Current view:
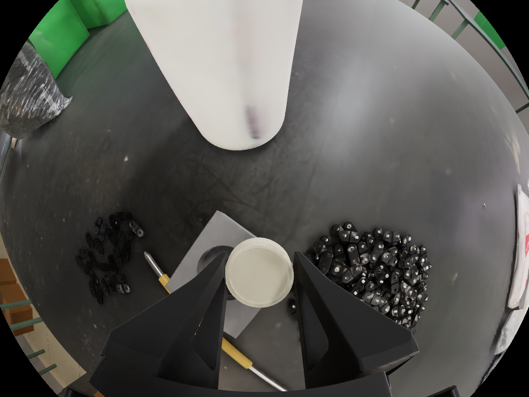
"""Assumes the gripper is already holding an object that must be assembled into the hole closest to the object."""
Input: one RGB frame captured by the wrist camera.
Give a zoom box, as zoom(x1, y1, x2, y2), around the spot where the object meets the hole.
zoom(150, 170, 350, 370)
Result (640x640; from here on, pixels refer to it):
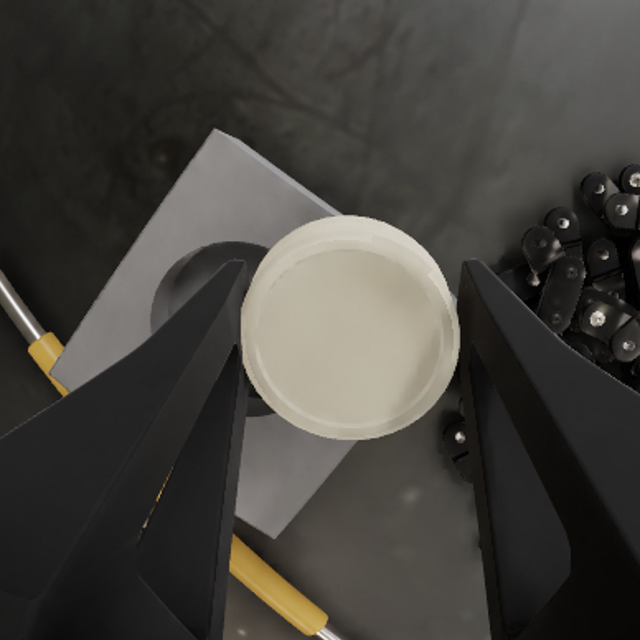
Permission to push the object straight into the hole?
No. Shift the object 26.6 mm to the left and 9.1 mm toward the bottom of the picture. Then push it straight in.
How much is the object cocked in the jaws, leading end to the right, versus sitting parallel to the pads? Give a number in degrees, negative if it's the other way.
0
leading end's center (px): (350, 312)
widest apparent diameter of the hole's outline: 187 px
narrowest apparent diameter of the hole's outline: 169 px
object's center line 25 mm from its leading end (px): (348, 342)
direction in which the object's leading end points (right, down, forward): [-0.01, 0.15, 0.99]
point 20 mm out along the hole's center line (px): (220, 351)
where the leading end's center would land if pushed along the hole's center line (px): (351, 296)
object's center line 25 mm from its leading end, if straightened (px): (348, 339)
